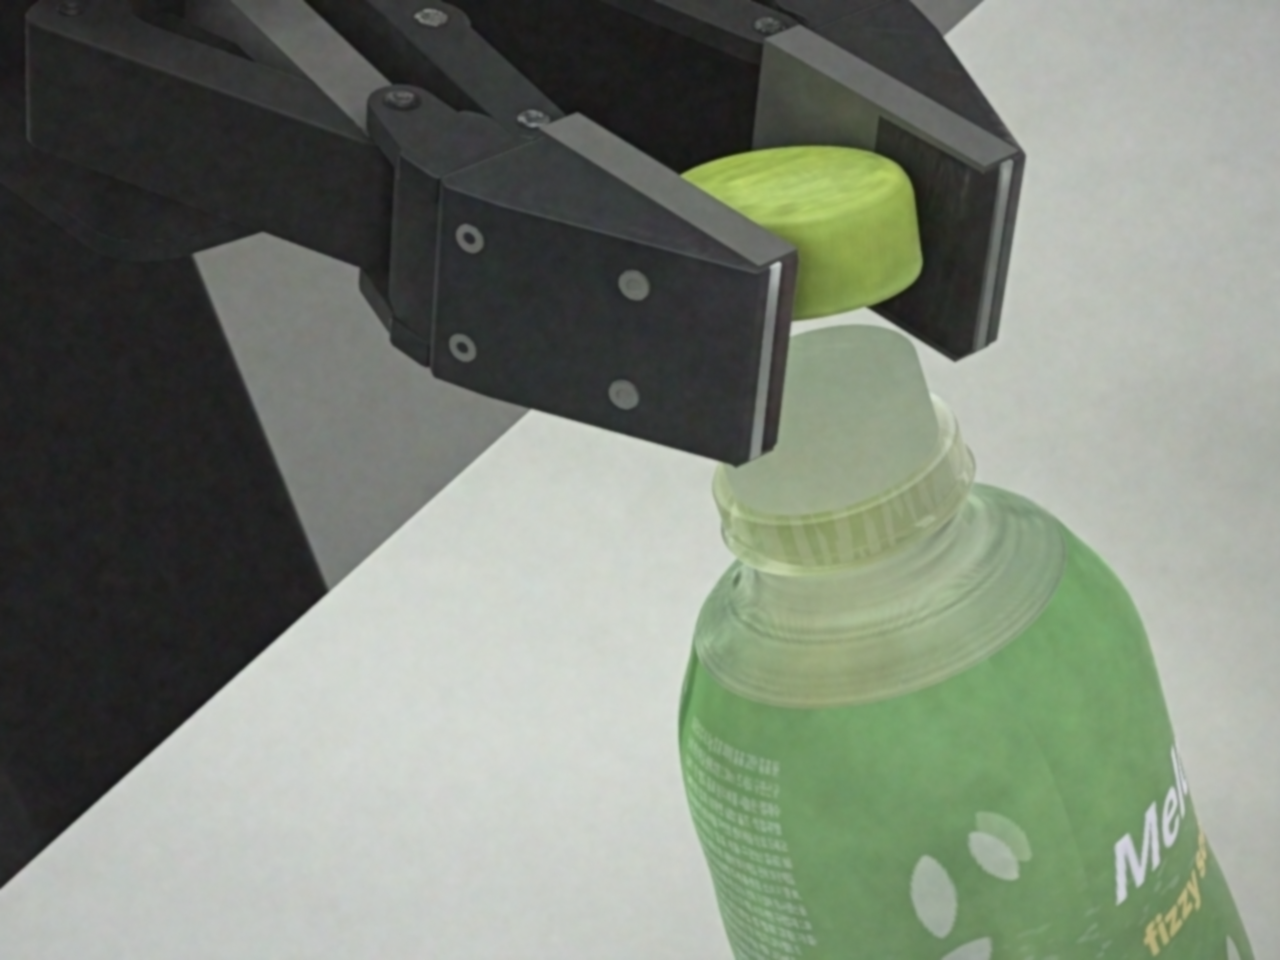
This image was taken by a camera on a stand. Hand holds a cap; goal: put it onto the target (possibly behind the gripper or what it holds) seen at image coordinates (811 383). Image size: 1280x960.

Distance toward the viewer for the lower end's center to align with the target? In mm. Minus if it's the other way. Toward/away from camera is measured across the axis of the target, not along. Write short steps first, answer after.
Lower end at x=790, y=277, target at x=811, y=383
Gap along the axis ≈ 13.7 mm
Pushed straight on, it lands at x=821, y=376
Its miss has a component of 3.5 px away from the viewer
Scale that way ≈ 4.06 px/mm
Offset = 3.5 / 4.06 = 0.9 mm
Answer: 0.9

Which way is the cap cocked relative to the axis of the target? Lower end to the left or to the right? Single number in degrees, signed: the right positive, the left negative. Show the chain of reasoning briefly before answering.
Lower end at x=790, y=277
10 mm back along its center line: x=781, y=196
If it were straight, that would be at x=766, y=204
The difference has a component of 16.5 px to the right
At about 8.7 px/mm, that's 16.5 / 8.7 = 1.9 mm
Its tail end leans asin(1.9 / 10) = 11° that way, so its lower end points to the left
Answer: -11

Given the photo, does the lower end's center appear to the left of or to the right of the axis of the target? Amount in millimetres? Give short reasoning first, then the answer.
Lower end at x=790, y=277, target at x=811, y=383
Gap along the axis ≈ 13.7 mm
Pushed straight on, it lands at x=821, y=376
Its miss has a component of 12.1 px to the right
Scale that way ≈ 8.5 px/mm
Offset = 12.1 / 8.5 = 1.4 mm
Answer: right, 1.4 mm

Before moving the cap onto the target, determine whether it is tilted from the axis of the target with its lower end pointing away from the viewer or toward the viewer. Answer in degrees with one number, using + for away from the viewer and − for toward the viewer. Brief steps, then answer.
If it were straight, the cap would be seen about 63° from end-on
It's seen about 71° from end-on
Its tail end leans 71 - 63 = 8° away from the viewer, so its lower end points toward the viewer
Answer: -8
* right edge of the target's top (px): x=917, y=349
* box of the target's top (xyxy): [705, 323, 918, 444]
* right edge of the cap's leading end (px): x=921, y=260
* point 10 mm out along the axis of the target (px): x=788, y=311
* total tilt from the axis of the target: 13 deg
